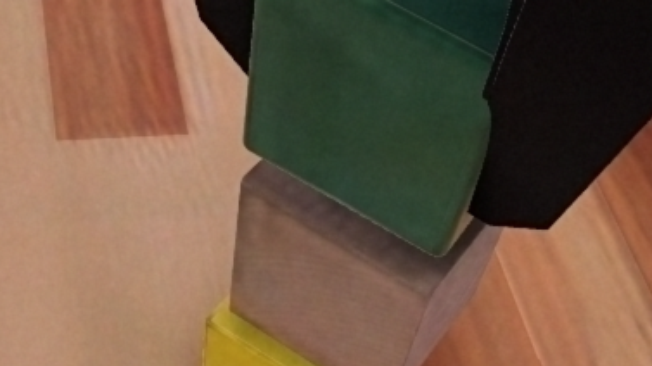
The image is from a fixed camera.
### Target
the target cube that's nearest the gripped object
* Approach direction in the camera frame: [-0.15, 0.53, 0.83]
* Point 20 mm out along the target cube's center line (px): [423, 52]
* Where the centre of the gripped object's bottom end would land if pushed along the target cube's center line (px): [383, 183]
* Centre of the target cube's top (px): [391, 172]

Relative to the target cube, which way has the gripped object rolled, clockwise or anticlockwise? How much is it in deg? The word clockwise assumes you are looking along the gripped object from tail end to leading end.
2° anticlockwise

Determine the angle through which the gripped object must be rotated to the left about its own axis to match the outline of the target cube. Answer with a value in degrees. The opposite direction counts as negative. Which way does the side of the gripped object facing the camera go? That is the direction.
2
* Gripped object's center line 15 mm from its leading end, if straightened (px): [421, 41]
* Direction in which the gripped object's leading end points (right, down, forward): [-0.16, 0.52, 0.84]

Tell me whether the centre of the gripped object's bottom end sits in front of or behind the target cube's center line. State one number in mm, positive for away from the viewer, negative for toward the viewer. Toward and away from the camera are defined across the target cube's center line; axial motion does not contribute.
-2

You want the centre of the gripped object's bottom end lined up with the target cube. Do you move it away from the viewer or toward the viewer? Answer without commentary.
Away
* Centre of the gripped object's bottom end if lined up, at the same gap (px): [403, 127]

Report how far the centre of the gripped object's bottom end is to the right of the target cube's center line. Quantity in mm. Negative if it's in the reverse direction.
-1

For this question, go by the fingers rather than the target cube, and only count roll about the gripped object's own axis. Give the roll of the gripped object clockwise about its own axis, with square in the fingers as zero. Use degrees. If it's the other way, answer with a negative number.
-2
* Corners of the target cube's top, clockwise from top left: [238, 177], [356, 68], [532, 168], [431, 294]
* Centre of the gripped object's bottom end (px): [395, 138]

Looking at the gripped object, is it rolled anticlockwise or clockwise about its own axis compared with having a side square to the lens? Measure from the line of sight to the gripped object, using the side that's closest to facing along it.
Clockwise
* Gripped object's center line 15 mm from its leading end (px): [422, 43]
